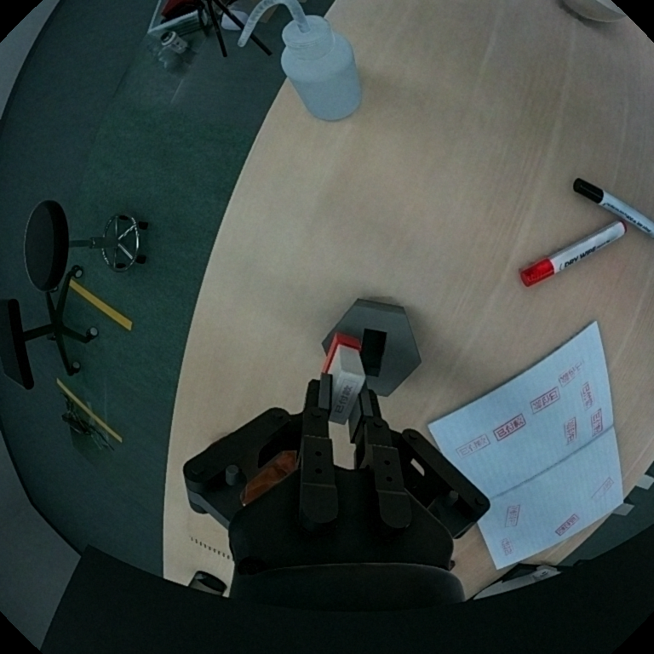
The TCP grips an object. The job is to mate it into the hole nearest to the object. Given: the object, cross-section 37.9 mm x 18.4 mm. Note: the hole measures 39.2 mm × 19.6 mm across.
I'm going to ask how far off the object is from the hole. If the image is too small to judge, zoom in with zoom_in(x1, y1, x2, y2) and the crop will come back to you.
zoom_in(260, 290, 410, 440)
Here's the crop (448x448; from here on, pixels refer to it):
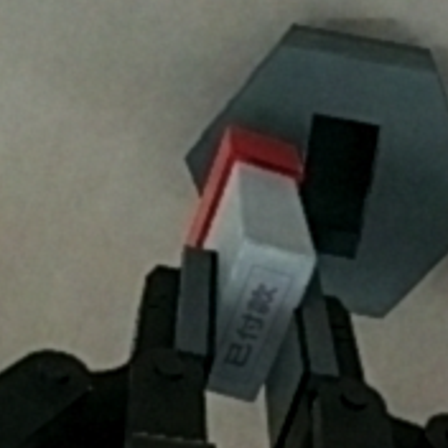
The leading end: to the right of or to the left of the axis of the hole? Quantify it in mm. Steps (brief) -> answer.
Leading end at (237, 201), hole at (334, 188)
Gap along the axis ≈ 12.9 mm
Pushed straight in, it lands at (244, 185)
Its miss has a component of 87.5 px to the left
Scale that way ≈ 3.68 px/mm
Offset = 87.5 / 3.68 = 23.8 mm
Answer: left, 23.8 mm
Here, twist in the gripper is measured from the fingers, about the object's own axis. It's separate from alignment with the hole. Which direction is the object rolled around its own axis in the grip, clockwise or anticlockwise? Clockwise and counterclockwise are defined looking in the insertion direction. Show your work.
Across its leading end, its midline runs from (203, 190) to (270, 211)
Square in the fingers, that would run from (202, 194) to (271, 208)
So it's rolled about 7° clockwise
Answer: clockwise
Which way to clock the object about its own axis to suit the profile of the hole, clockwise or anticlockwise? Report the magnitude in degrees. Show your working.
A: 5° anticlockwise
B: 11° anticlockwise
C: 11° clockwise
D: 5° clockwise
Across its leading end, its midline runs from (203, 190) to (270, 211)
Matched to the hole, that would run from (202, 196) to (272, 205)
So it's rolled about 11° clockwise
Answer: B
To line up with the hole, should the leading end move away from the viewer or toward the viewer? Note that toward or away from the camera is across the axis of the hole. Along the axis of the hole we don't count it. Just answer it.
toward
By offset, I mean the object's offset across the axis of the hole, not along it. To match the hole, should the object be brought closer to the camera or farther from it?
Closer
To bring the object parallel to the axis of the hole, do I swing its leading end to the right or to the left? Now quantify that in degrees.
right, 11°
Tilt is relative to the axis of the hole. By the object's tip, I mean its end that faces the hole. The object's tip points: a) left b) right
a
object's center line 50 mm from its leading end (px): (246, 288)
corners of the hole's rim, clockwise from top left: (311, 112), (384, 125), (355, 260), (286, 246)
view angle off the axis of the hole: 19°
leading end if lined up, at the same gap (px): (332, 203)
